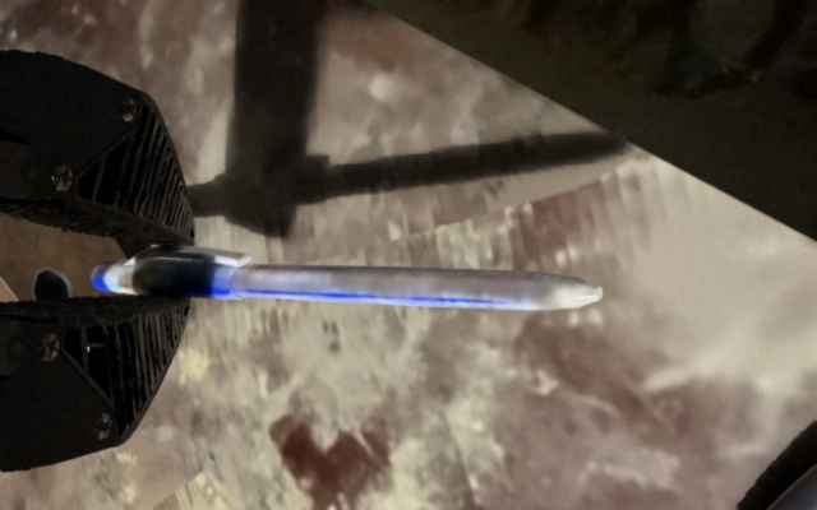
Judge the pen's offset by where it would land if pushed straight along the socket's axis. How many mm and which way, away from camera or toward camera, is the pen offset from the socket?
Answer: 2.6 mm away from the camera.
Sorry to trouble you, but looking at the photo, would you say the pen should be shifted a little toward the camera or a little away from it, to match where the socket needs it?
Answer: toward
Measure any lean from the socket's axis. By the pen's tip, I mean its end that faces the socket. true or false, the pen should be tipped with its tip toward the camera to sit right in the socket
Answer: true
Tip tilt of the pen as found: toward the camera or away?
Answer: As found, the tip is tilted 11° away from the camera.
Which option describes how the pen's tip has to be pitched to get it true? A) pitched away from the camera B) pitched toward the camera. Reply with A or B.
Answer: B
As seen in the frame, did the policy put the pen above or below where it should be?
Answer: Below
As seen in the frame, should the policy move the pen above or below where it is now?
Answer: Above
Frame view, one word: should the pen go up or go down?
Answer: up
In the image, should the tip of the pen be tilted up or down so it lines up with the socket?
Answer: down
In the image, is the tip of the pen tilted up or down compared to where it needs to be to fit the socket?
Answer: up
